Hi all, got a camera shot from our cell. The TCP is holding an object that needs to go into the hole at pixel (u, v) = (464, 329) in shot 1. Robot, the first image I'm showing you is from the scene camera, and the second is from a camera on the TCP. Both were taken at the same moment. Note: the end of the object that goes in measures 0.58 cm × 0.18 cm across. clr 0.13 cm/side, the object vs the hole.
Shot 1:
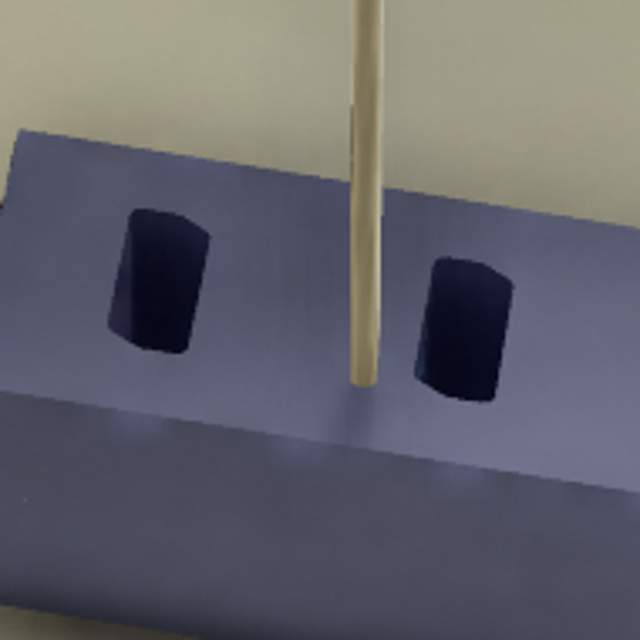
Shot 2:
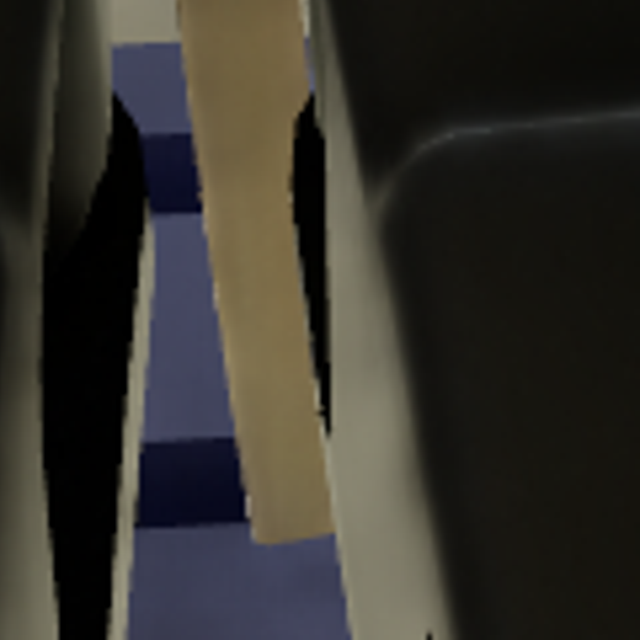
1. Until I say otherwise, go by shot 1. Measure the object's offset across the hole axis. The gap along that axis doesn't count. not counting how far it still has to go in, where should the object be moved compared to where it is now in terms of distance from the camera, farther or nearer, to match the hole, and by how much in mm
farther, 5 mm

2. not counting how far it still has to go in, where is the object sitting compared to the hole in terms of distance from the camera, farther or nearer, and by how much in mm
nearer, 5 mm

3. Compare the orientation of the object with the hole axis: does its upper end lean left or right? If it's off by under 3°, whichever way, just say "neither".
neither

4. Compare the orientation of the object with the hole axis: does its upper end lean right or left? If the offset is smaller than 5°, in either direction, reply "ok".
ok

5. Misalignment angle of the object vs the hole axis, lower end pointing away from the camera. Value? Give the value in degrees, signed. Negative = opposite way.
-1

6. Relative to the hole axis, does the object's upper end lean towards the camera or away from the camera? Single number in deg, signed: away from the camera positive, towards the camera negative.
1

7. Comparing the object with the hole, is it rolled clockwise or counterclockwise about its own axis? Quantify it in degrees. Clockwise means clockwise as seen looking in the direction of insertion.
Counterclockwise, 6°

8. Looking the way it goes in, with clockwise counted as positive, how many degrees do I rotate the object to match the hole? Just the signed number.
+6

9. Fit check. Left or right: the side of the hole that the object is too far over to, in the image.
Left
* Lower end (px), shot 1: (365, 346)
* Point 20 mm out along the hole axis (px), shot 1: (486, 133)
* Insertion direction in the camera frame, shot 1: [-0.08, 0.45, 0.89]
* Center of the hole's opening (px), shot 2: (201, 481)
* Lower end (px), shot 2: (303, 526)
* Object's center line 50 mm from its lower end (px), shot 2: (269, 118)
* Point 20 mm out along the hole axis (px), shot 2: (190, 327)
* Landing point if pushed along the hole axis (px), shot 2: (304, 569)
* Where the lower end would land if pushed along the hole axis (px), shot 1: (361, 399)
